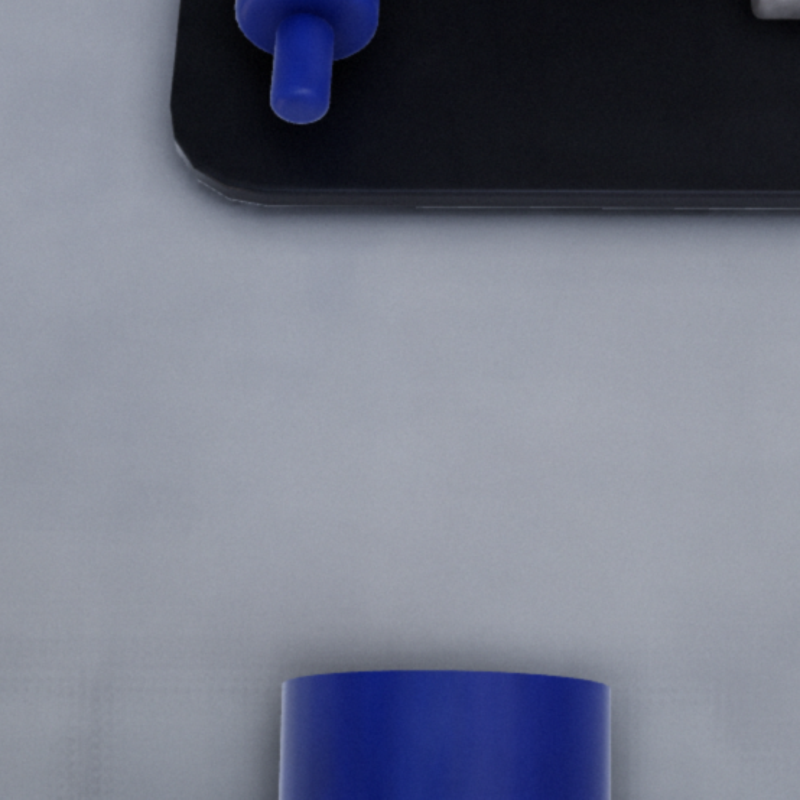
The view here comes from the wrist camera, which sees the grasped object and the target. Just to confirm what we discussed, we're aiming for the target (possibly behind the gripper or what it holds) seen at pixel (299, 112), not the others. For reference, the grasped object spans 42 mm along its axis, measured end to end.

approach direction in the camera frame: [0.00, -0.88, 0.48]
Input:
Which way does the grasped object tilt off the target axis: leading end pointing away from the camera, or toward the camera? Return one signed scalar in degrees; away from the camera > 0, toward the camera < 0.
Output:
-7
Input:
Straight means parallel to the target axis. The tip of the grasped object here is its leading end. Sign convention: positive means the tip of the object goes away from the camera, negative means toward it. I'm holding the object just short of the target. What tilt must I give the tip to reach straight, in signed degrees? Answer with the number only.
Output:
7
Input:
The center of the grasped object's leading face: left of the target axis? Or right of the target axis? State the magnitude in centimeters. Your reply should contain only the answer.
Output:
right, 1.1 cm
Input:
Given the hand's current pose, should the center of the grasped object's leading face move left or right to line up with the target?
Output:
left
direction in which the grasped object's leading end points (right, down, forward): [0.01, -0.93, 0.37]
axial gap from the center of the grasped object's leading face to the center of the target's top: 4.3 cm
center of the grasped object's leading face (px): [446, 687]
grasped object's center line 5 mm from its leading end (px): [445, 778]
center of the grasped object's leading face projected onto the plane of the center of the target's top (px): [450, 78]
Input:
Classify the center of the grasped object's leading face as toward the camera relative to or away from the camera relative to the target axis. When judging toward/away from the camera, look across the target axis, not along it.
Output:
toward
